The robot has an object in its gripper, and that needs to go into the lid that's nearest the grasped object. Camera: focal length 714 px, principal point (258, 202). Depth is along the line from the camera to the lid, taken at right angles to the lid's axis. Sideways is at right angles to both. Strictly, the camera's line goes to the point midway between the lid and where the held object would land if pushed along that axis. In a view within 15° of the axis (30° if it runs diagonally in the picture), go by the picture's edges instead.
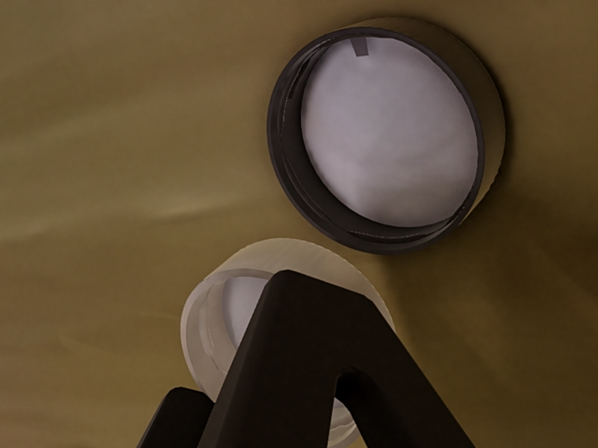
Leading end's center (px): (304, 326)
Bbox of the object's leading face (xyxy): [218, 235, 400, 410]
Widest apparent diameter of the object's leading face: 203 px
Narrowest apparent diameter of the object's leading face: 149 px
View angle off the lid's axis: 30.1°
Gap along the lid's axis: 0.034 m
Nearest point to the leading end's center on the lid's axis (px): (266, 212)
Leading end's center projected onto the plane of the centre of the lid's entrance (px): (393, 240)
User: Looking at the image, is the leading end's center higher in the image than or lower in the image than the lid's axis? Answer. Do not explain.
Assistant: Lower
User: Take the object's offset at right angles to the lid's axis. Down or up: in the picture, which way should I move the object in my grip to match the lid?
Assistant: up
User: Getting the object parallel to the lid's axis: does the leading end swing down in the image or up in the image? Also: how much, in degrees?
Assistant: 3.8° down
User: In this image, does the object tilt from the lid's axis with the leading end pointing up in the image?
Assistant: Yes
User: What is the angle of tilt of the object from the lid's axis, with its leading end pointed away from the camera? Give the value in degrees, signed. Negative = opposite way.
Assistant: 1.3
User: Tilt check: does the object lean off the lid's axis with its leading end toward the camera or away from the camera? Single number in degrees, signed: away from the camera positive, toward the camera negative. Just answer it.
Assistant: 1.3
